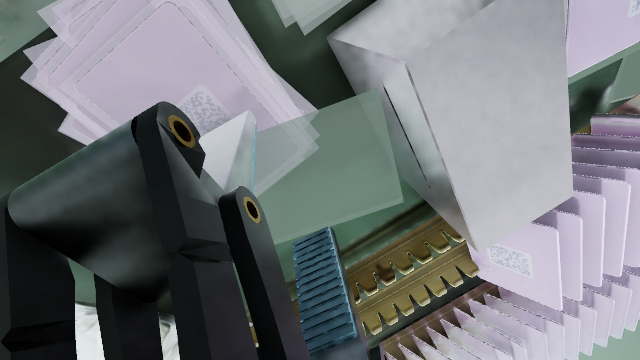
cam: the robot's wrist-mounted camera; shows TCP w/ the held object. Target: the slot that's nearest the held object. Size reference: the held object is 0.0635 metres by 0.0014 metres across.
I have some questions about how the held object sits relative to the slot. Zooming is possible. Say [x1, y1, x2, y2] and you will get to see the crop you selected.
[150, 0, 490, 340]
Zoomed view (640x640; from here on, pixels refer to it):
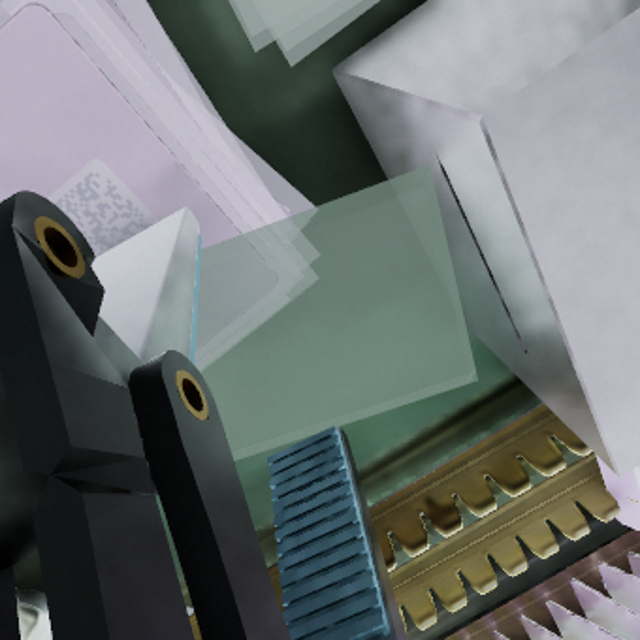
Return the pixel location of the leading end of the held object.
(457, 286)
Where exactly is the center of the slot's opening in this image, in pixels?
(488, 268)
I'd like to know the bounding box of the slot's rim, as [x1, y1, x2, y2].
[435, 151, 528, 358]
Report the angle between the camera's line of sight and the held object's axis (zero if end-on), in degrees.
80 degrees
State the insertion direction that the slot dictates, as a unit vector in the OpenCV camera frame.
[0.83, -0.55, -0.08]
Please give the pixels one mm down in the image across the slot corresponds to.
4.3
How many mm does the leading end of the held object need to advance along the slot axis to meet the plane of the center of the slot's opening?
7.3 mm
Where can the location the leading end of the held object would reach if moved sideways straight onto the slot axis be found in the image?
(461, 286)
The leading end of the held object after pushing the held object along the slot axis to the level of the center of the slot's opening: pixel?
(482, 269)
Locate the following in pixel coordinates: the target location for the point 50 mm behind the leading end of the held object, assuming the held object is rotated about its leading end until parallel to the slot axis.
(289, 397)
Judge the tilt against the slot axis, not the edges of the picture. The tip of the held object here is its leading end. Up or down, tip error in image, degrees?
Down 15°
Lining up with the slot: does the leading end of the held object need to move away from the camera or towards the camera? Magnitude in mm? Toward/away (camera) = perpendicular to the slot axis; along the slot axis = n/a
Towards, 5.4 mm
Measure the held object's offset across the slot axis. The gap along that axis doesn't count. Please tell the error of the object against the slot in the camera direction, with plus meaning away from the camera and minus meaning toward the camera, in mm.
+5.4 mm
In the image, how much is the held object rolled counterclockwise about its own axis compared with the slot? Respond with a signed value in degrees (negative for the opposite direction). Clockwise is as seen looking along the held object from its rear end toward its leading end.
+1
